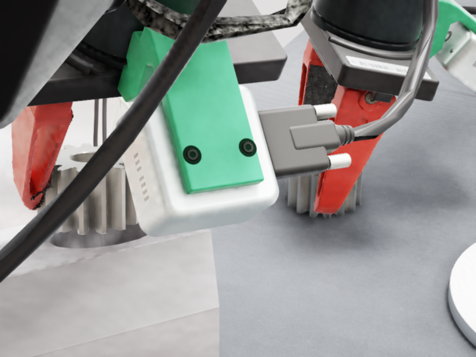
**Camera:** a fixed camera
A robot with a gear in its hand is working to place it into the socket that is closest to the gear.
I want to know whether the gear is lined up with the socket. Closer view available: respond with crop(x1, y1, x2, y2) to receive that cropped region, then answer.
crop(0, 80, 260, 340)
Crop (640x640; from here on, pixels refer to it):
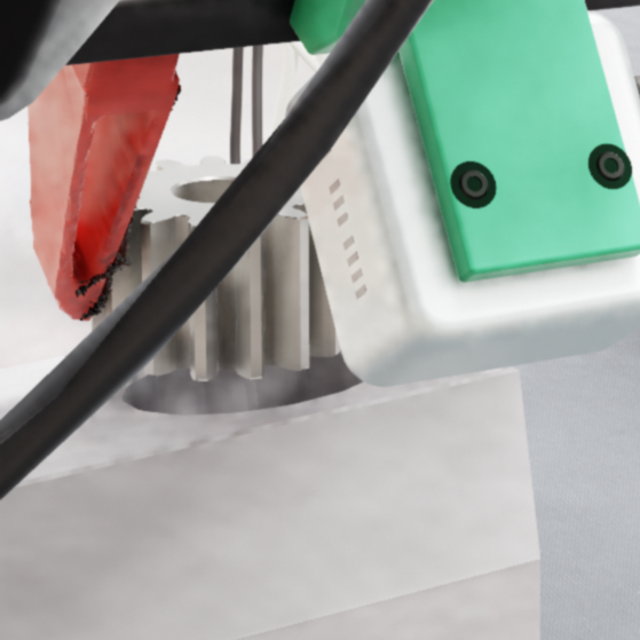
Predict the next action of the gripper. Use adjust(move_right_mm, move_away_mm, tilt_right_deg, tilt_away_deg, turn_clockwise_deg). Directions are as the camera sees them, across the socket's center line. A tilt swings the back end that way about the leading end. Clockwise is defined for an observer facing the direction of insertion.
adjust(4.5, -6.3, -6, 6, 0)
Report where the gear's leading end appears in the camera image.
(221, 338)
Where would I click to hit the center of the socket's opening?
(254, 378)
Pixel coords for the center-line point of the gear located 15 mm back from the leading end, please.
(219, 251)
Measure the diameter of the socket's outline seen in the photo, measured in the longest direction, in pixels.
264
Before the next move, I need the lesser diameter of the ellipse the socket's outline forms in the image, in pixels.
61
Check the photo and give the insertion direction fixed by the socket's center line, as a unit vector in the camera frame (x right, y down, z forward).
[0.10, 0.97, 0.20]
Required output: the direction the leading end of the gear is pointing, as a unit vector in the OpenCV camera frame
[-0.02, 0.96, 0.29]
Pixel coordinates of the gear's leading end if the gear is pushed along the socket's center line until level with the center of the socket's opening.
(225, 373)
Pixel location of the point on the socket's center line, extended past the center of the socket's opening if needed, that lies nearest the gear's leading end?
(249, 343)
